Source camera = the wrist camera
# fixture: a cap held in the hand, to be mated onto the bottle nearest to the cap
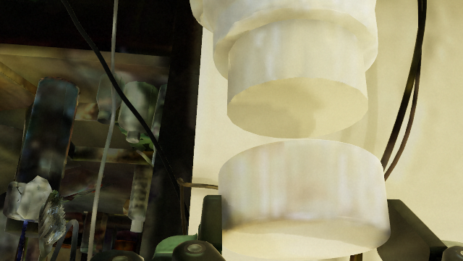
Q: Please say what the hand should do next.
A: Swing the cap's tail end 5° away from the camera, pivoting on its leading end. Move the cap 5 mm towards the camera. Then push it straight on.

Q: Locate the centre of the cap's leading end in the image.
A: (298, 173)

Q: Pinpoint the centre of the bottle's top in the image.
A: (296, 112)

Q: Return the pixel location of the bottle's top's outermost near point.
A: (294, 77)

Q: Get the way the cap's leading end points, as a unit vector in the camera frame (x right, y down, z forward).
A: [0.01, -0.88, 0.47]

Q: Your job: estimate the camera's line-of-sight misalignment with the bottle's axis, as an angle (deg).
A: 65°

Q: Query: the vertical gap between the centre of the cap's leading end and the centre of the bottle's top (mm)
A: 24 mm

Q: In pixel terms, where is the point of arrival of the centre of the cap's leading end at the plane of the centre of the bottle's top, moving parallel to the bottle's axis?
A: (296, 117)

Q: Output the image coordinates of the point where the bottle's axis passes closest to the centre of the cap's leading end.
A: (298, 170)
